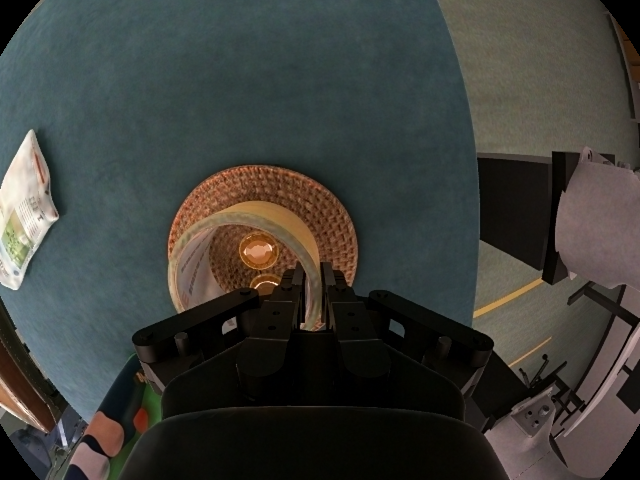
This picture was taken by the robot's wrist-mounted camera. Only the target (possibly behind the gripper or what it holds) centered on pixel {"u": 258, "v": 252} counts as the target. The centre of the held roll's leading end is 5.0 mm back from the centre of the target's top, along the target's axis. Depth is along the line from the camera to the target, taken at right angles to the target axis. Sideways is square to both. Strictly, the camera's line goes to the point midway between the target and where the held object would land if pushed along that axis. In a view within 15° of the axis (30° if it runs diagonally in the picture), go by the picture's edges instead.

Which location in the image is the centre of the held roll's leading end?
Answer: (258, 262)

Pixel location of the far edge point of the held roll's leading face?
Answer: (242, 310)

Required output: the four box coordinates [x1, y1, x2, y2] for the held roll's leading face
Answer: [201, 200, 318, 314]

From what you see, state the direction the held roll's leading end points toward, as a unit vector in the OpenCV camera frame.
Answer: [-0.03, -0.26, 0.97]

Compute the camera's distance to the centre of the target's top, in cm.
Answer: 19.0 cm

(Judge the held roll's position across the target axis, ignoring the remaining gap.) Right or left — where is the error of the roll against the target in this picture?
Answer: Right

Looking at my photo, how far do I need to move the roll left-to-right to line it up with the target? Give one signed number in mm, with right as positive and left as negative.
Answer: -2.1 mm

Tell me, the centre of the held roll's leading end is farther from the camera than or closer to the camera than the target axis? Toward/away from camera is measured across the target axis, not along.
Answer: farther

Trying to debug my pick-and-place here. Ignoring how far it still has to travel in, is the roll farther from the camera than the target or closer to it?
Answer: Farther

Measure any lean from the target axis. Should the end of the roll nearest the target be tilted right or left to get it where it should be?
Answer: left

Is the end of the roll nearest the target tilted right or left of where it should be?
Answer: right
